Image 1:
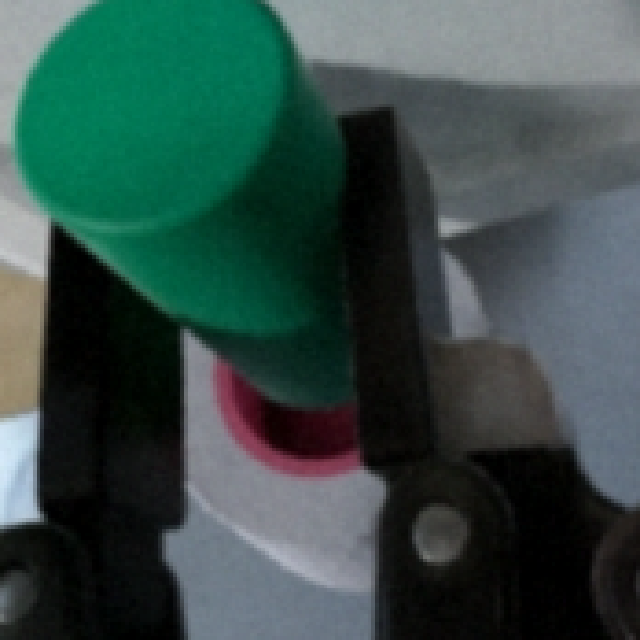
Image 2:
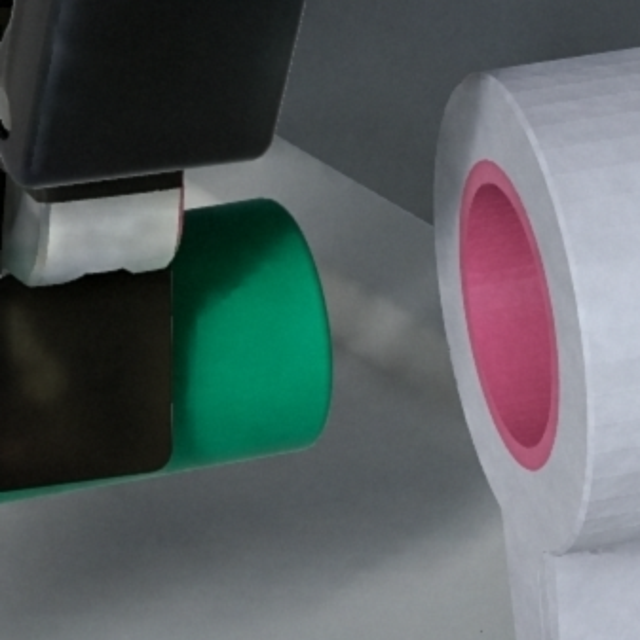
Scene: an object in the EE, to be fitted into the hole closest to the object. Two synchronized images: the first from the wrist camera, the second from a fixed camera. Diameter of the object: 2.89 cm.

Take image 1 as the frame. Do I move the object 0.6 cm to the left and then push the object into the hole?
Not yet. Tilt the object's tail end 3° to the right, pivoting on its leading end. Then make that move, and slide it straight in.
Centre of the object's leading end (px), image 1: (325, 307)
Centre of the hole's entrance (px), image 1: (321, 361)
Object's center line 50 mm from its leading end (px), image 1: (192, 147)
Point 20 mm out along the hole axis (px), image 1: (291, 316)
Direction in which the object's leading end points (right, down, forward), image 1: [0.24, 0.51, 0.82]
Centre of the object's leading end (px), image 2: (292, 322)
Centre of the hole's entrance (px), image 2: (508, 315)
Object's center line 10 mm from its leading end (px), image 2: (207, 336)
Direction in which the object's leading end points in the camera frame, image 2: [0.91, -0.16, 0.38]
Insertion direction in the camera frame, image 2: [0.94, -0.16, 0.31]
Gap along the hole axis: 2.4 cm
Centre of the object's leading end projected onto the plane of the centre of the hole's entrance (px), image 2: (491, 289)
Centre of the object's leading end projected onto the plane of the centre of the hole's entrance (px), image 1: (356, 362)
